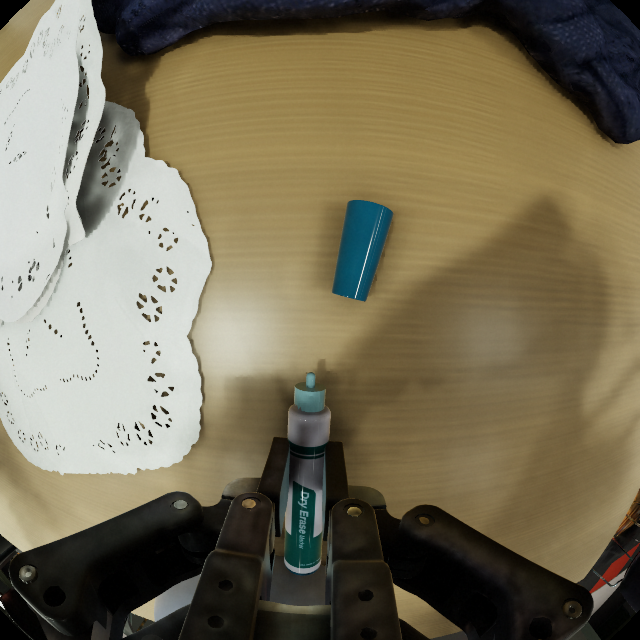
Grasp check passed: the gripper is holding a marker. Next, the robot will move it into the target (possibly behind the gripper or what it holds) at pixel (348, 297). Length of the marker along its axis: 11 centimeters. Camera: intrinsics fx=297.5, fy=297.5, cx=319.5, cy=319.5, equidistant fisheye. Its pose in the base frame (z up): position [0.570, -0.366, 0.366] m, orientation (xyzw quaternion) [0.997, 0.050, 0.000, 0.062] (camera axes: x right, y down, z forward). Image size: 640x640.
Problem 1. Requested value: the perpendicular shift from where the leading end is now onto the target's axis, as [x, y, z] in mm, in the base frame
[6.6, -1.0, -2.1]
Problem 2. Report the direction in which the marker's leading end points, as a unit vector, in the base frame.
[-0.04, 1.00, -0.02]
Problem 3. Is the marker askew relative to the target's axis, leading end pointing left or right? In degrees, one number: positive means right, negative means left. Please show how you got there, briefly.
Leading end at [311, 372]
50 mm back along its center line: [305, 481]
If it were straight, that would be at [284, 477]
The difference has a component of 21.8 px right
At about 2.33 px/mm, that's 21.8 / 2.33 = 9.4 mm
Its back end leans asin(9.4 / 50) = 11° that way, so its leading end points left
Answer: -11
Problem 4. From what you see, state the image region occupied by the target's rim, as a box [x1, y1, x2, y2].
[333, 293, 364, 301]
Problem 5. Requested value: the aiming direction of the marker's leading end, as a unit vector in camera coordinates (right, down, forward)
[0.06, -0.99, -0.10]
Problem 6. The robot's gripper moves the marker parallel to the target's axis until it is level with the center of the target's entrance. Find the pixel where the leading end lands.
[331, 293]
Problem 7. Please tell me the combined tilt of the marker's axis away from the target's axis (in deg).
11
